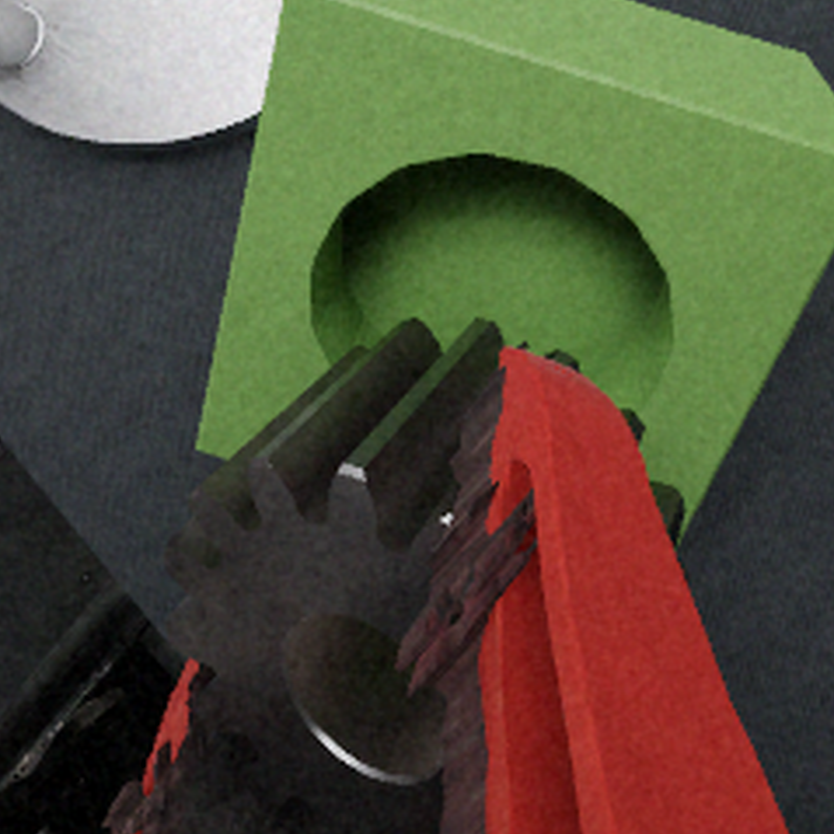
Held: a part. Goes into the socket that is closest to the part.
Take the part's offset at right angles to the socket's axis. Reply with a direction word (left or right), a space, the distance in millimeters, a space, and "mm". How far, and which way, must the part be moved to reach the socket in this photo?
left 4 mm

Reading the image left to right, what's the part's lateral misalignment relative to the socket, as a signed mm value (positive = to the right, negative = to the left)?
+4 mm

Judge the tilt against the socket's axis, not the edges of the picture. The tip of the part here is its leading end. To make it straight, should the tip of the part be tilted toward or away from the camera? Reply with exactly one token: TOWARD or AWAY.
TOWARD

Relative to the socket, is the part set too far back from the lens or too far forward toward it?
Too far back from the lens, 5 mm.

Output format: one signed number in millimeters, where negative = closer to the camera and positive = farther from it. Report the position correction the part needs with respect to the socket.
-5

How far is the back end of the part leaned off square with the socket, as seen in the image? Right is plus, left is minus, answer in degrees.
-17°

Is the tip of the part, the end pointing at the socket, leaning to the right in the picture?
Yes
